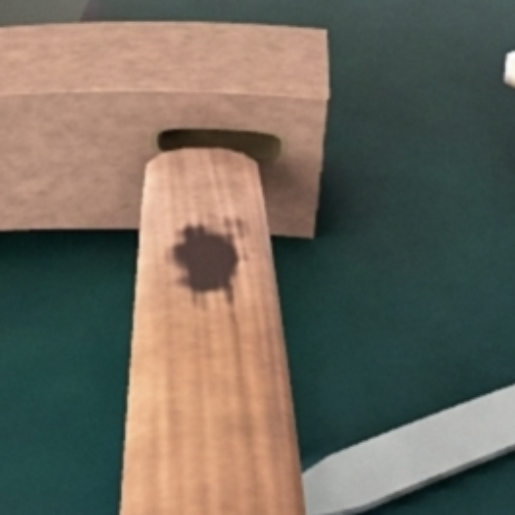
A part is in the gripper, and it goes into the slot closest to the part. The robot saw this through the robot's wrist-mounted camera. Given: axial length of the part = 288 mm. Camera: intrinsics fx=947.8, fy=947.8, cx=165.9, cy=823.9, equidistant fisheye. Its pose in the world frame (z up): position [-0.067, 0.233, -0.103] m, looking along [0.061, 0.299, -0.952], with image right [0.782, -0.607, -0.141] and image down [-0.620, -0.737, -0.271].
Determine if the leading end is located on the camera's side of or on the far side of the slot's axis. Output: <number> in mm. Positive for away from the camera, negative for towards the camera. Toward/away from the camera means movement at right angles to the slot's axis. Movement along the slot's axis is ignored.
0.3
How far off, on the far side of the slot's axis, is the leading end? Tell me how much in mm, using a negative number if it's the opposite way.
0.3
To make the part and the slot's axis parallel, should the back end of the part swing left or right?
left
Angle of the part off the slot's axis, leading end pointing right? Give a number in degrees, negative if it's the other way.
-5.2
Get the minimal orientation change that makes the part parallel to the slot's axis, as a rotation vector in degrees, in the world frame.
[1, 0, -5]
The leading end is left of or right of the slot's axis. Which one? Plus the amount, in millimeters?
left, 3.4 mm
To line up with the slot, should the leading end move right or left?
right
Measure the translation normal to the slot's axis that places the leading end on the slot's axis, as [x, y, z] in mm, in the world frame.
[2.4, -2.3, -0.4]
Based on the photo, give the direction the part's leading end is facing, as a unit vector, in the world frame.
[0.62, 0.79, -0.01]
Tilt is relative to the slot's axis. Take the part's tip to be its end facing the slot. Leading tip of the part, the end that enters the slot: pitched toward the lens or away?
Away
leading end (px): x=201, y=150
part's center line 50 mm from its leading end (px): x=206, y=305
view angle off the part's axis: 32.7 degrees
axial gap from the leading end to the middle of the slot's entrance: 3.2 mm
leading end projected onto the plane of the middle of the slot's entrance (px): x=202, y=142
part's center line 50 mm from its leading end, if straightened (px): x=179, y=309
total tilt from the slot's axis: 5.5 degrees
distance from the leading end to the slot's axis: 3.4 mm
